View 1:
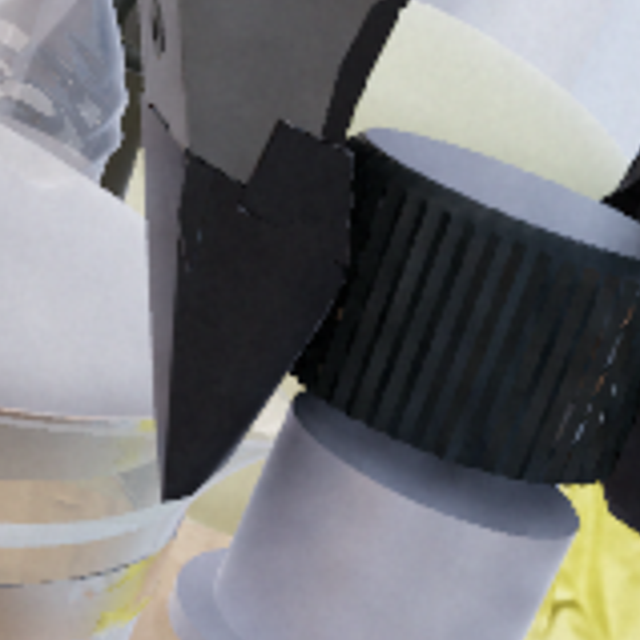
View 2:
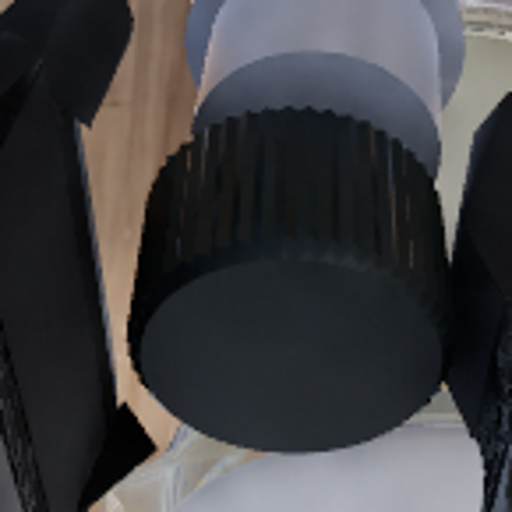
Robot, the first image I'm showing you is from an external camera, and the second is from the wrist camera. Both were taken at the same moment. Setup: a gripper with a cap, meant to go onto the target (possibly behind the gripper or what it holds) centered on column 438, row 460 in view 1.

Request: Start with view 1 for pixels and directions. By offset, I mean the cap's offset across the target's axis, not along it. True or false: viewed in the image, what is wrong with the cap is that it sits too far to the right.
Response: False

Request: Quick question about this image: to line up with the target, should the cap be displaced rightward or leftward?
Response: It should be displaced rightward.

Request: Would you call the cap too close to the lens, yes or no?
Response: No

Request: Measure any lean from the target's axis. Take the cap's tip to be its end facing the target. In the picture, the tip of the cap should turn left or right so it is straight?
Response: left
